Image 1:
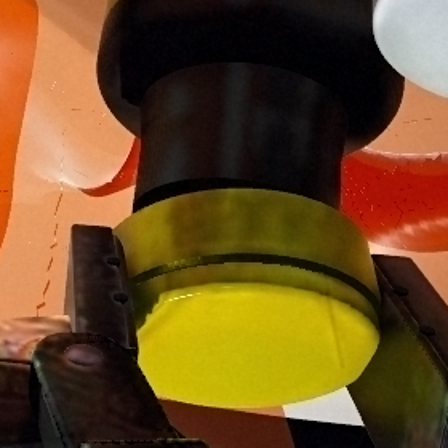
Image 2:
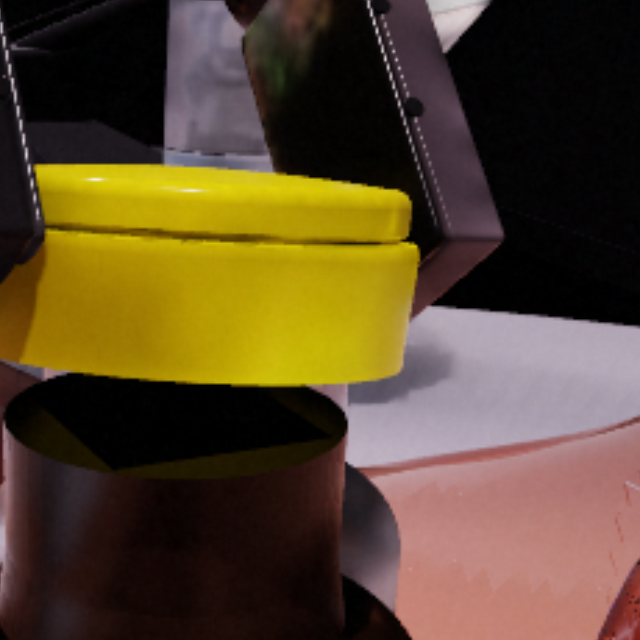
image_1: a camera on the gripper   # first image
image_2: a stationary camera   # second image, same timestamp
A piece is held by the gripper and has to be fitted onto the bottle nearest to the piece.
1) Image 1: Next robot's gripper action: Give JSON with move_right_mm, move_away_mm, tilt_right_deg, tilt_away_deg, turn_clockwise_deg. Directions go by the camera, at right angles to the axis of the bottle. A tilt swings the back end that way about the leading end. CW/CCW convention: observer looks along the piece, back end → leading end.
{"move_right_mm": -0.1, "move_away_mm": 0.2, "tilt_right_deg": -8, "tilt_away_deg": 7, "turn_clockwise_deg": 0}
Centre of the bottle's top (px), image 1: x=233, y=226
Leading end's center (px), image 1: x=231, y=262
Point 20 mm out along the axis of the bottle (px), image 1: x=223, y=351
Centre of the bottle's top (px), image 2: x=175, y=414
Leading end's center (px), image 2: x=176, y=349
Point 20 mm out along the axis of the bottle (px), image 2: x=181, y=196
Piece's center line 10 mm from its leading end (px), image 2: x=184, y=237
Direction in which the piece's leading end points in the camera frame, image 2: [-0.05, 0.98, 0.21]
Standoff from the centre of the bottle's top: 0.61 cm
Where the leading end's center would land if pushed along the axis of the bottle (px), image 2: x=174, y=413
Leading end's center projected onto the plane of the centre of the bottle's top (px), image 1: x=234, y=226
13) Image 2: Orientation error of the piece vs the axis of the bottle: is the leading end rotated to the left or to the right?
Left
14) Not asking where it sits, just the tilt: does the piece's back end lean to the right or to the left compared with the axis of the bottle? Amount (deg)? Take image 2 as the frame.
2° right
